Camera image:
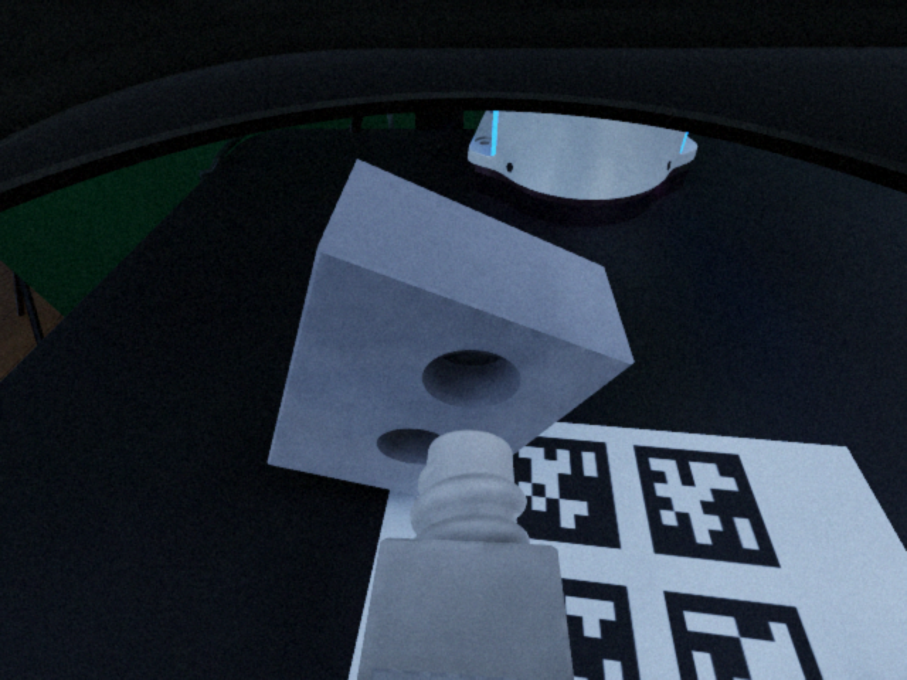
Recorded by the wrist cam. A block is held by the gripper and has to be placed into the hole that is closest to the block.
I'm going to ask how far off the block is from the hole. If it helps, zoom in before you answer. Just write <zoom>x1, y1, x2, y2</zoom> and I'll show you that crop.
<zoom>200, 140, 740, 680</zoom>
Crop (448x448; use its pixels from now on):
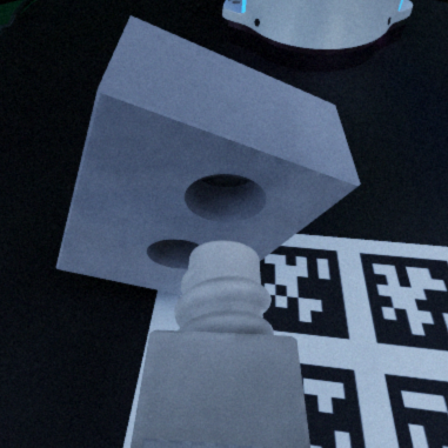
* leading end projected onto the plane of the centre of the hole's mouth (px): (225, 201)
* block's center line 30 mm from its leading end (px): (221, 378)
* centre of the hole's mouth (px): (225, 200)
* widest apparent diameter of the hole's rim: 82 px
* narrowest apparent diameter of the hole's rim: 48 px
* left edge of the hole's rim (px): (184, 199)
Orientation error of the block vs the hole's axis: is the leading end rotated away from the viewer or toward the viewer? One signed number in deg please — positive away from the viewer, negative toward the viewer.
4.3
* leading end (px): (224, 258)
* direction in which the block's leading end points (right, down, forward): [0.05, -0.70, 0.72]
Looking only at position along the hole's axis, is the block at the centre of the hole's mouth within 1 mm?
no
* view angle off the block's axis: 59.8 degrees
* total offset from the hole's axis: 0.8 mm
